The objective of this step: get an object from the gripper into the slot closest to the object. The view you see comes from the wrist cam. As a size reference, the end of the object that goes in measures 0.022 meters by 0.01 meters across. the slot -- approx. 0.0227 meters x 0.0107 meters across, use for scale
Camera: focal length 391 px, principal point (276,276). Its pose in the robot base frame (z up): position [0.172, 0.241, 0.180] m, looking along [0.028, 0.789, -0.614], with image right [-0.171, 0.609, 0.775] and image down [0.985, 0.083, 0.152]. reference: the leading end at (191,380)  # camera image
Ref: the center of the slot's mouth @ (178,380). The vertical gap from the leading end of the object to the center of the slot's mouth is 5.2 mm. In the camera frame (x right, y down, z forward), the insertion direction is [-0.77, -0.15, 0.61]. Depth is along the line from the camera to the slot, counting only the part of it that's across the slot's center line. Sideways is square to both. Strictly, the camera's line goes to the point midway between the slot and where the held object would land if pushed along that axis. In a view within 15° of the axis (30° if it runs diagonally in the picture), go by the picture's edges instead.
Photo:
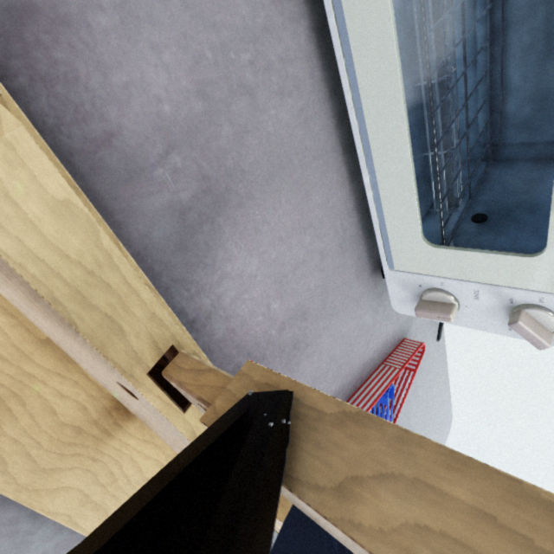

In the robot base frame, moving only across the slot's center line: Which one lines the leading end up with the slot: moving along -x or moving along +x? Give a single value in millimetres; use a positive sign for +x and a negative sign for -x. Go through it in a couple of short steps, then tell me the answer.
Move toward the bottom of the picture ≈ 1.7 mm, along [0.90, -0.44, 0.00]
Move to the far side ≈ -0.2 mm, along [0.44, 0.90, 0.00]
x: 1.7 × 0.9 + -0.2 × 0.44 = 1.4 mm
So: 1.4
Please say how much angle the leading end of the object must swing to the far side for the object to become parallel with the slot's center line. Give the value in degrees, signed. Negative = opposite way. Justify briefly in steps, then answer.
If it were straight, the object would be seen about 45° from end-on
It's seen about 33° from end-on
Its rear end leans 45 - 33 = 12° to the near side, so its leading end points to the far side
So: -12
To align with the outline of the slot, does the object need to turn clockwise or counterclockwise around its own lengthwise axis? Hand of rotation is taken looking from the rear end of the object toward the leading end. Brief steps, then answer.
Across its leading end, its midline runs from (180,393) to (201,368)
Matched to the slot, that would run from (180,392) to (202,369)
So it's rolled about 2° counterclockwise
So: clockwise
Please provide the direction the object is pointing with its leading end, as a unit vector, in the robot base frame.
[0.04, 0.22, -0.98]
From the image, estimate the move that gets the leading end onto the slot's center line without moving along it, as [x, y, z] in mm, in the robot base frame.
[1.4, -0.9, 0.0]
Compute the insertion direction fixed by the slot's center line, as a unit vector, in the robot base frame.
[0.00, 0.00, -1.00]
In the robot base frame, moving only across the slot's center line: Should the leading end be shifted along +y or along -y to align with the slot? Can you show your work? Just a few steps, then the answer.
Move toward the bottom of the picture ≈ 1.7 mm, along [0.90, -0.44, 0.00]
Move to the far side ≈ -0.2 mm, along [0.44, 0.90, 0.00]
y: 1.7 × -0.44 + -0.2 × 0.9 = -0.9 mm
So: -y
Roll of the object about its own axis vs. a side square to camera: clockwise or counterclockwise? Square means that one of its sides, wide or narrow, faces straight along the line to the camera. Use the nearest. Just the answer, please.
clockwise
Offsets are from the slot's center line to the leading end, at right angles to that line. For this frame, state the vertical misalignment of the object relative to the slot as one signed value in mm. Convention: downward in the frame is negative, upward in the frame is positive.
+1.7 mm
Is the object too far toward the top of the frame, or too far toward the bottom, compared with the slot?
Too far toward the top
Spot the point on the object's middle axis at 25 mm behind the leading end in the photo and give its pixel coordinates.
(233,407)
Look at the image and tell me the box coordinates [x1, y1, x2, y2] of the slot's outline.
[147, 345, 205, 412]
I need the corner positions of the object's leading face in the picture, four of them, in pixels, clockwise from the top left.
(181,347), (220,388), (200,412), (158,372)
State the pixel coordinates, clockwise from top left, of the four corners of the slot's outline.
(172,345), (205,385), (184,412), (147,374)
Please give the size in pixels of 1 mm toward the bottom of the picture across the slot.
3.2
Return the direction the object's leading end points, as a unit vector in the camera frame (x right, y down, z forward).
[-0.63, -0.09, 0.77]
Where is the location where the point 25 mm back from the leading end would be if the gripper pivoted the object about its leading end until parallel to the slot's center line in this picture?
(247,408)
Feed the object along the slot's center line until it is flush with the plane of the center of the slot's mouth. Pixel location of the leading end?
(181,375)
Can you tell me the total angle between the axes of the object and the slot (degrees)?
13
